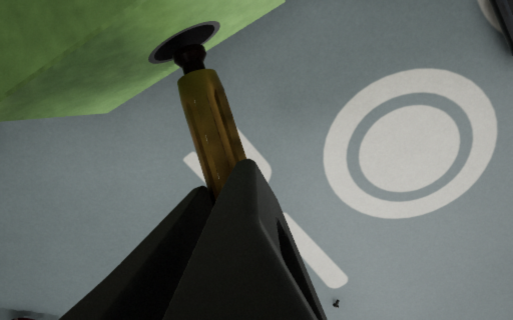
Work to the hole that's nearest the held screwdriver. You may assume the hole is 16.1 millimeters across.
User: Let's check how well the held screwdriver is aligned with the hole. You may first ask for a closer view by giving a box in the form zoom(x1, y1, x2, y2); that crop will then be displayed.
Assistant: zoom(100, 0, 330, 230)
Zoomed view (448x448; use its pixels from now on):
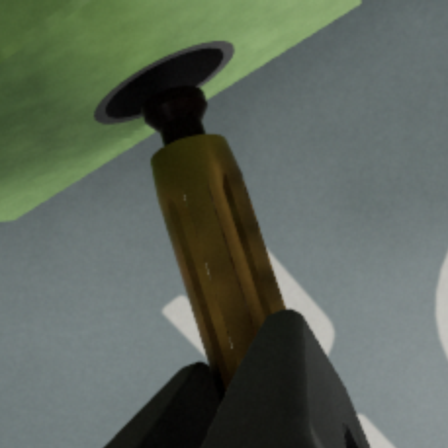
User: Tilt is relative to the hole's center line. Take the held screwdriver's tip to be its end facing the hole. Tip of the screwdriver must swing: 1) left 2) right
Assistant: 1
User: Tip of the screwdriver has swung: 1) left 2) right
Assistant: 2
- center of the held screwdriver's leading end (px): [172, 100]
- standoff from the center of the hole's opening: 2.2 mm
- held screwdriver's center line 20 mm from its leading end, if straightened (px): [250, 244]
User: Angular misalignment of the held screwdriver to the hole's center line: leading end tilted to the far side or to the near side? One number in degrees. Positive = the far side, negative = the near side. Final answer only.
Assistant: 10
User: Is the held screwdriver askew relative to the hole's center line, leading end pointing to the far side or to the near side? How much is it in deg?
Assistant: far side, 10 degrees
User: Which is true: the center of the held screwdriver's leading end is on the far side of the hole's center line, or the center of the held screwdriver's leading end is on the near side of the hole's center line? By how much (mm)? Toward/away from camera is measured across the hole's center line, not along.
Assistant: near side, 0.2 mm
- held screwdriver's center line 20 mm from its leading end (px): [221, 252]
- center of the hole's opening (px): [165, 84]
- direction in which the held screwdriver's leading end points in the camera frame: [-0.31, -0.94, 0.15]
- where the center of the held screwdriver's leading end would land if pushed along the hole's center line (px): [163, 84]
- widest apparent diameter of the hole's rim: 132 px
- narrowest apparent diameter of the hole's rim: 38 px
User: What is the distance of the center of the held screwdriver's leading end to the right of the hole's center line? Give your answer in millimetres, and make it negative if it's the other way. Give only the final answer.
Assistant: -0.2
